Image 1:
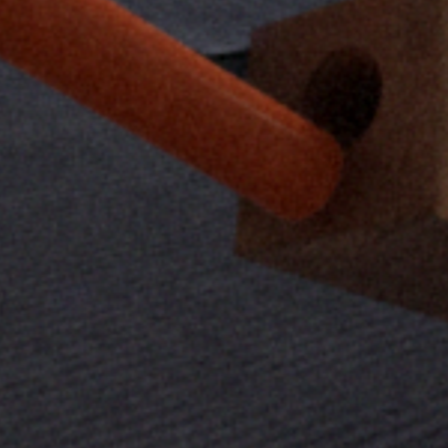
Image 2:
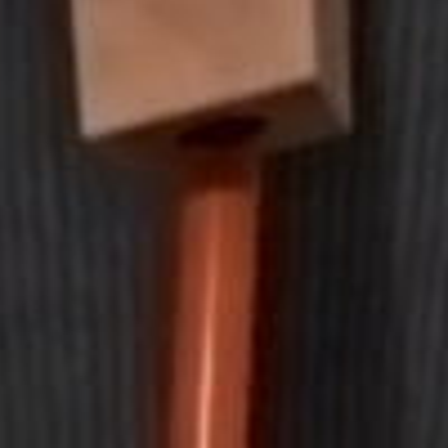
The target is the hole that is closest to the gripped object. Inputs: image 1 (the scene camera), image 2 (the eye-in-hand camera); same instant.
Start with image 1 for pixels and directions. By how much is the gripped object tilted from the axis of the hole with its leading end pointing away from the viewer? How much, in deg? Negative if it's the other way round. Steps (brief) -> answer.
If it were straight, the gripped object would be seen about 47° from end-on
It's seen about 55° from end-on
Its back end leans 55 - 47 = 8° away from the viewer, so its leading end points toward the viewer
So: -8
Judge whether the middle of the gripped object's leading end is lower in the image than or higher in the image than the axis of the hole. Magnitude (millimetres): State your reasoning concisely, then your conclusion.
Leading end at [309, 178], hole at [340, 98]
Gap along the axis ≈ 1.3 mm
Pushed straight in, it lands at [320, 182]
Its miss has a component of 85.1 px toward the bottom of the picture
Scale that way ≈ 11.87 px/mm
Offset = 85.1 / 11.87 = 7.2 mm
So: lower, 7.2 mm
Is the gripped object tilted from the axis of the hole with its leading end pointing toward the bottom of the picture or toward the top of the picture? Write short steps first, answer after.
Leading end at [309, 178]
20 mm back along its center line: [126, 70]
If it were straight, that would be at [128, 112]
The difference has a component of 38.3 px toward the top of the picture
At about 13.08 px/mm, that's 38.3 / 13.08 = 2.9 mm
Its back end leans asin(2.9 / 20) = 8° that way, so its leading end points toward the bottom of the picture
So: down
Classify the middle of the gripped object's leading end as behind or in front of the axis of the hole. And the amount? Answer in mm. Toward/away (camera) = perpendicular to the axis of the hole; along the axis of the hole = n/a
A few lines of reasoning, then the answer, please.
Image 1: leading end at [309, 178], hole at [340, 98]
Image 2: leading end at [221, 166], hole at [222, 132]
Let g be the gap along the axis, d the offset away from image 1's camera, and s the offset downward in image 1
s ≈ 7.2 mm
In image 1 it looks -0.1 mm out along the axis: 0.73 g + 0.68 d - 0.02 s = -0.1
In image 2 it looks -0.3 mm across the axis (right is positive): -0.97 d - 0.22 s = -0.3
Solving: g = 1.3 mm, d = -1.3 mm
So: in front, 1.3 mm
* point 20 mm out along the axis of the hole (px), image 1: [165, 26]
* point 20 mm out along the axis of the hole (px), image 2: [232, 342]
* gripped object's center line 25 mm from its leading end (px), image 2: [209, 408]
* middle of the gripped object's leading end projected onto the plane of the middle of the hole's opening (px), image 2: [220, 152]
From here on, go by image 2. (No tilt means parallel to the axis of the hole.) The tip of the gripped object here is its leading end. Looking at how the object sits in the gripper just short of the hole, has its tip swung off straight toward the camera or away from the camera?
Its tip has swung 10° away from the camera.
